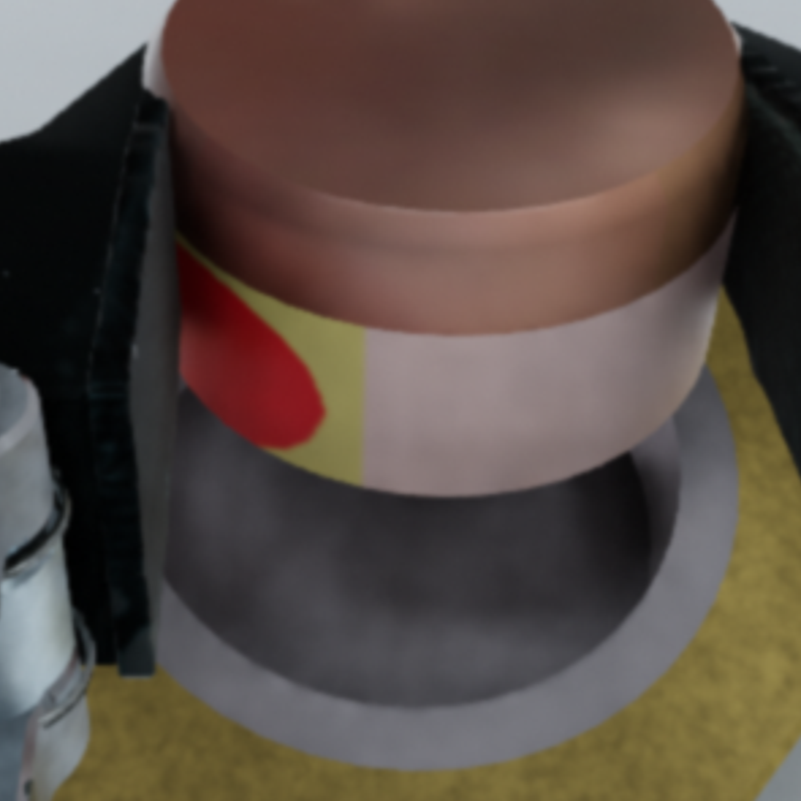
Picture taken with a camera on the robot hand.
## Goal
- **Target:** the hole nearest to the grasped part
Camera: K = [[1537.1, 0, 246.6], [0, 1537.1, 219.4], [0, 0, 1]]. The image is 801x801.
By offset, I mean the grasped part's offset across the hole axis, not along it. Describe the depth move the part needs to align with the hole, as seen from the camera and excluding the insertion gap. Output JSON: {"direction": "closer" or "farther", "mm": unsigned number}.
{"direction": "closer", "mm": 9.1}

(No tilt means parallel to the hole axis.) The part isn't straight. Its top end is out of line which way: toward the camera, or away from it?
away

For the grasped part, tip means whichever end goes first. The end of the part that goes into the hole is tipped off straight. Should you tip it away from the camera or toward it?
away

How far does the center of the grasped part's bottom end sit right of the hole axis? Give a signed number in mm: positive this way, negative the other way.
+1.0

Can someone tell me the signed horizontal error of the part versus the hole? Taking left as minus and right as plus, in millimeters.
+1.0 mm
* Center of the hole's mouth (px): x=400, y=437
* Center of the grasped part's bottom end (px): x=429, y=301
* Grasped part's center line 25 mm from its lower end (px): x=443, y=53
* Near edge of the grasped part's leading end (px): x=400, y=503
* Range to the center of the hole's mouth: 13.3 cm
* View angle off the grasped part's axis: 48°
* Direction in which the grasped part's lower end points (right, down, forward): [0.03, 0.78, 0.63]
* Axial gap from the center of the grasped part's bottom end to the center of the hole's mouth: 7.5 mm
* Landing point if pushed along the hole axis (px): x=422, y=350
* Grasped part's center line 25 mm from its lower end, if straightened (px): x=455, y=102
